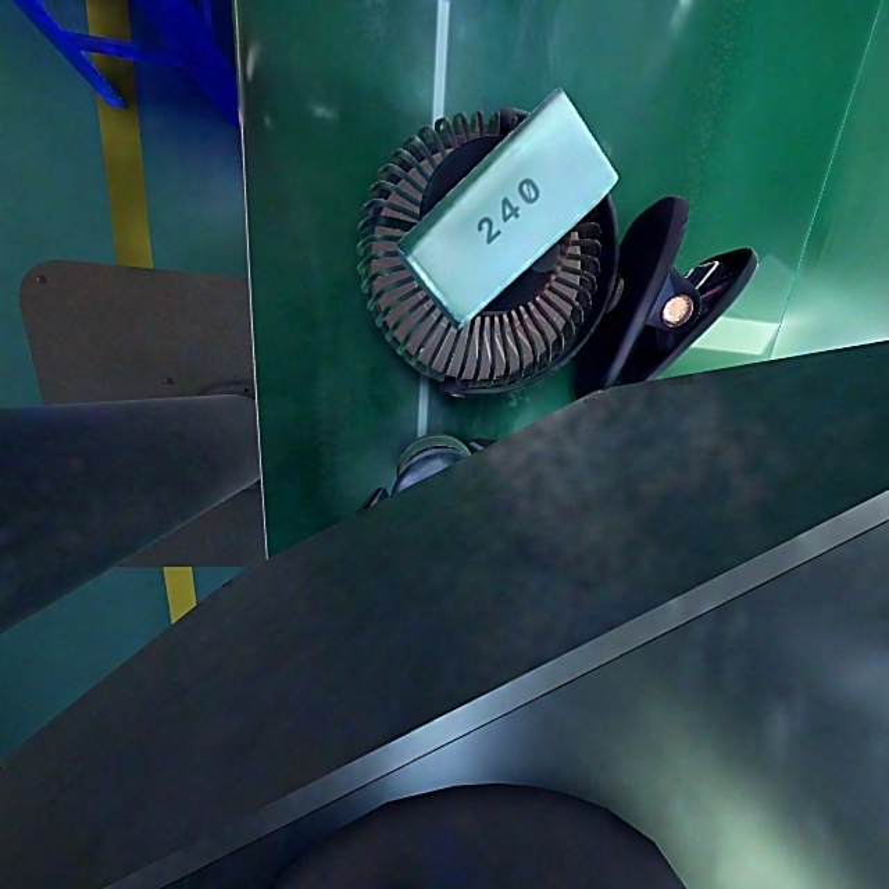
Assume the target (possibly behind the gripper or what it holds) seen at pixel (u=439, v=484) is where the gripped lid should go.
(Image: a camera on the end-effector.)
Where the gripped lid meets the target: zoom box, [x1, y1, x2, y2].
[360, 400, 520, 560]
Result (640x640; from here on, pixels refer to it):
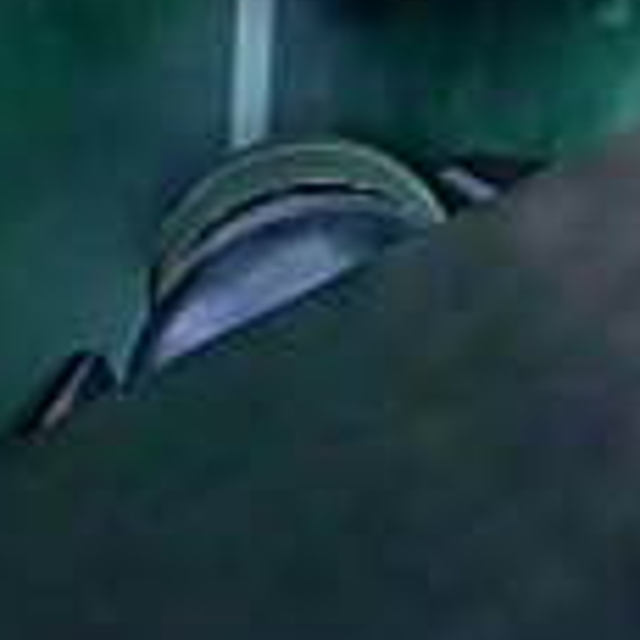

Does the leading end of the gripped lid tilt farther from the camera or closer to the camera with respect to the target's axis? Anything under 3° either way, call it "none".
farther

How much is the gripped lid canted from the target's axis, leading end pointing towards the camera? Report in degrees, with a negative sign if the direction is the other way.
-5

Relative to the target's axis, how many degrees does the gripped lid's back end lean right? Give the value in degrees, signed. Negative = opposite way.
-1

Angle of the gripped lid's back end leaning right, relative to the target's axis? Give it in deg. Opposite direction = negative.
-1

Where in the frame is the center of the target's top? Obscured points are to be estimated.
[317, 336]

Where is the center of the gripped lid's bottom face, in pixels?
[331, 383]

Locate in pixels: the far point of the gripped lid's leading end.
[369, 561]

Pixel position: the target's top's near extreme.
[283, 178]

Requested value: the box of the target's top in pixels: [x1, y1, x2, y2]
[150, 174, 480, 488]

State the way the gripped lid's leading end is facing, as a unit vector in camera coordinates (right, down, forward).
[-0.06, -0.13, 0.99]

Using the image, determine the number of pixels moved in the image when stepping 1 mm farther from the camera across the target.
5.3

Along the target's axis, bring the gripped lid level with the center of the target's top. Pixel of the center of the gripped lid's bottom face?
[322, 342]
